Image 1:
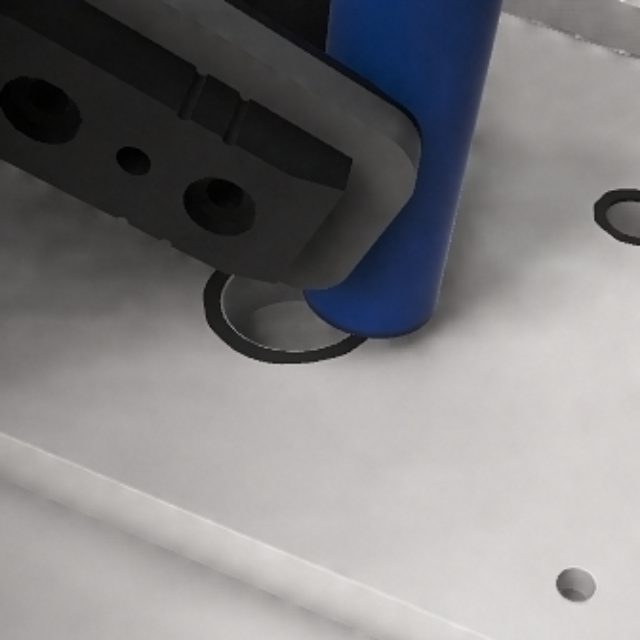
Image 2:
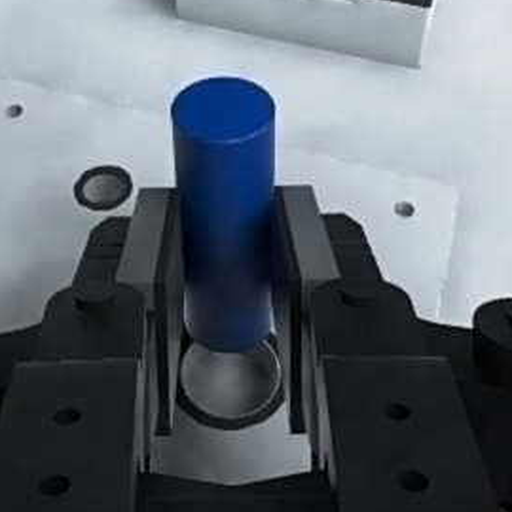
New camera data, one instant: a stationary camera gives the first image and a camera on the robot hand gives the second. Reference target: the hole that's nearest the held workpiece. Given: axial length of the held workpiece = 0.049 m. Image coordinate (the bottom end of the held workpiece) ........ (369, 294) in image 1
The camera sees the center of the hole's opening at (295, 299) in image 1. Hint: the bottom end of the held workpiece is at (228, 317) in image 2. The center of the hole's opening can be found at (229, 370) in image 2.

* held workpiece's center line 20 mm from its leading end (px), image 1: (391, 157)
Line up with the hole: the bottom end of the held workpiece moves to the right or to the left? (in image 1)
left
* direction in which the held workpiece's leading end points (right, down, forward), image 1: [-0.25, 0.63, 0.73]
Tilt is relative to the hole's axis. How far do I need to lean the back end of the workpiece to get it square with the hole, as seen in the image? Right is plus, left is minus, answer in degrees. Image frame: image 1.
-6°
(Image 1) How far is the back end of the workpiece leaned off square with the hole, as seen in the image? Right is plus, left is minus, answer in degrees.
6°
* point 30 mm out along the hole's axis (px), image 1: (286, 81)
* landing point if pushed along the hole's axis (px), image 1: (369, 310)
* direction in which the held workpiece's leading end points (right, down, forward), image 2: [0.03, 0.83, 0.55]
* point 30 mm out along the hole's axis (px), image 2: (229, 267)
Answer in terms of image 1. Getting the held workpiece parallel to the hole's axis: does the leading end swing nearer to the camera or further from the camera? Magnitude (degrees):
0 degrees
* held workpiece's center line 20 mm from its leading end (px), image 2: (226, 240)
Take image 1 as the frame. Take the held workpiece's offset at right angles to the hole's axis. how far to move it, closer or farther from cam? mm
farther, 1.5 mm
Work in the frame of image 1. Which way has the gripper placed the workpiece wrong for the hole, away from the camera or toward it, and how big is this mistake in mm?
Toward the camera, 1.5 mm.
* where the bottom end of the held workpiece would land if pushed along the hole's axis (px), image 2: (228, 326)
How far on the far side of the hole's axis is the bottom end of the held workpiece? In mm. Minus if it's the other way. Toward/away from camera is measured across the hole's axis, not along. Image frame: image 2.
+8.9
